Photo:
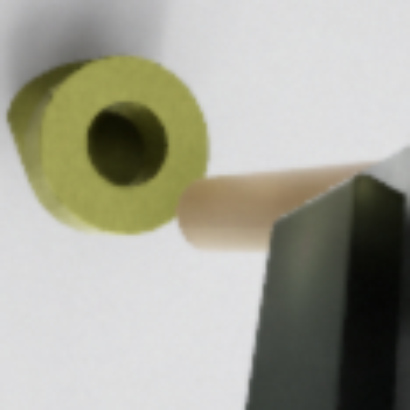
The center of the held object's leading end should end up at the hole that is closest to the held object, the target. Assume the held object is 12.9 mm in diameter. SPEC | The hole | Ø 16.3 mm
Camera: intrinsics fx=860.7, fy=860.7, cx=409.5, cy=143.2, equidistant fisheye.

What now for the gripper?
Tilt the held object's back end 5 degrees to the near side, pivoting on its leading end. Move the held object 15.5 mm toward the top of the picture and 5.9 mm to the near side. Then slide it straight in.
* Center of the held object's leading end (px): (210, 214)
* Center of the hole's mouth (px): (127, 143)
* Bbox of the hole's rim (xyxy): [86, 101, 167, 187]
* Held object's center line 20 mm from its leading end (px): (270, 211)
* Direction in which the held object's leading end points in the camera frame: [-0.65, 0.09, 0.76]
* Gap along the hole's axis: 19.9 mm
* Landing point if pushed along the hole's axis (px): (172, 217)
